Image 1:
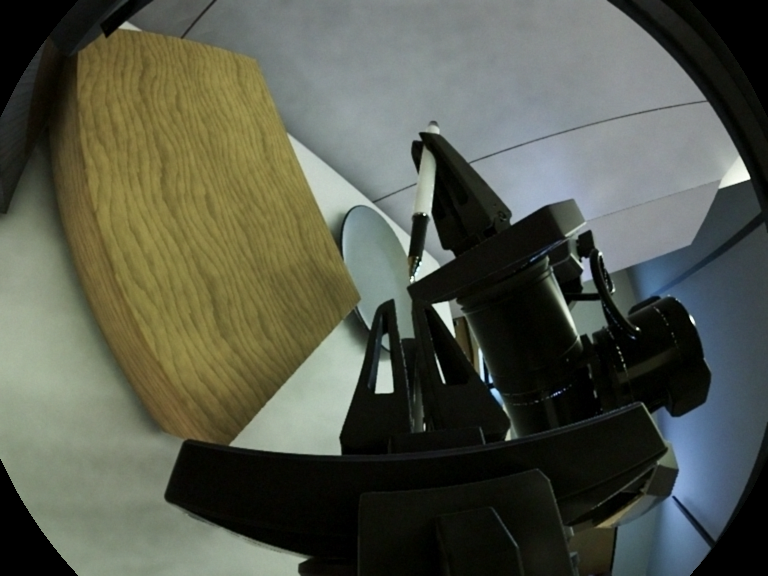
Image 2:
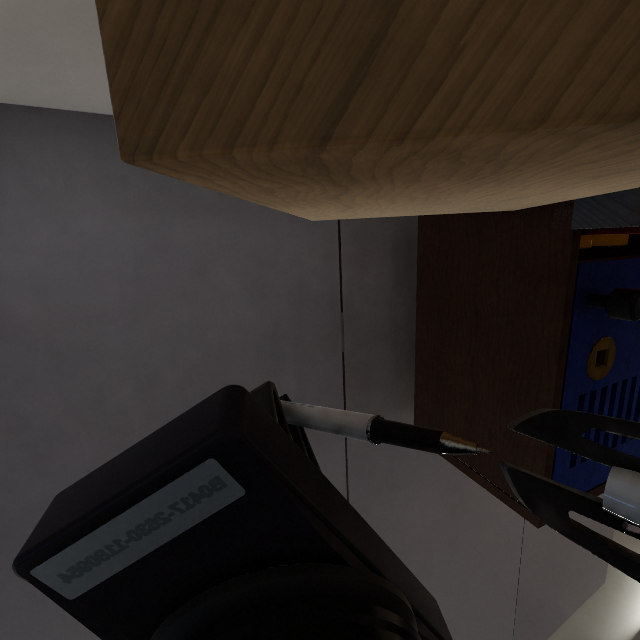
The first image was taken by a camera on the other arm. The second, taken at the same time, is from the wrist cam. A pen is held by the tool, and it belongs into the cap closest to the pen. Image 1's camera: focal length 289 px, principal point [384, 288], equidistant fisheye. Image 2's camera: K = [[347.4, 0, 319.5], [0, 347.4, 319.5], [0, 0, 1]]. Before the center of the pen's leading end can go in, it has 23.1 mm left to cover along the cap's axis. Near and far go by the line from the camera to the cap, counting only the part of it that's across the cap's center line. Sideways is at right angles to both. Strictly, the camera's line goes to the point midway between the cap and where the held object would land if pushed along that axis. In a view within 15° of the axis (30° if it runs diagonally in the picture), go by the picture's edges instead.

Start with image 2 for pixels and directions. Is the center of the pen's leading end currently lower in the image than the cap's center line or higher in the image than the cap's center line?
lower
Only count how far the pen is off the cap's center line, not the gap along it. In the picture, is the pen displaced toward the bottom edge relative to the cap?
Yes
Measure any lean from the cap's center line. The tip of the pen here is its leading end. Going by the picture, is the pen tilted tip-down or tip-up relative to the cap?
tip-up
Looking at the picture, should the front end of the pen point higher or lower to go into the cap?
lower
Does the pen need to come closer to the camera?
Yes.
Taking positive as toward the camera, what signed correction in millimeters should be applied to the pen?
+4.1 mm
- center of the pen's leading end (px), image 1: [410, 285]
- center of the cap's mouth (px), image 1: [406, 341]
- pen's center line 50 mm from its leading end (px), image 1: [423, 199]
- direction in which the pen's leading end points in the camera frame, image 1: [-0.18, 0.88, -0.43]
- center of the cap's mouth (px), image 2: [609, 487]
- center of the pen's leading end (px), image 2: [492, 452]
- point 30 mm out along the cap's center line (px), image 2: [462, 429]
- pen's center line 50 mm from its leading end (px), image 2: [347, 423]
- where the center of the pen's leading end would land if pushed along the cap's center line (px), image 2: [610, 501]
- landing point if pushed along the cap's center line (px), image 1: [414, 338]
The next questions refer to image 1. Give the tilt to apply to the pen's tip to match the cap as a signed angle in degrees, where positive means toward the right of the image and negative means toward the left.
+12°
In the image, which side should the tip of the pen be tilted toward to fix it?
Right
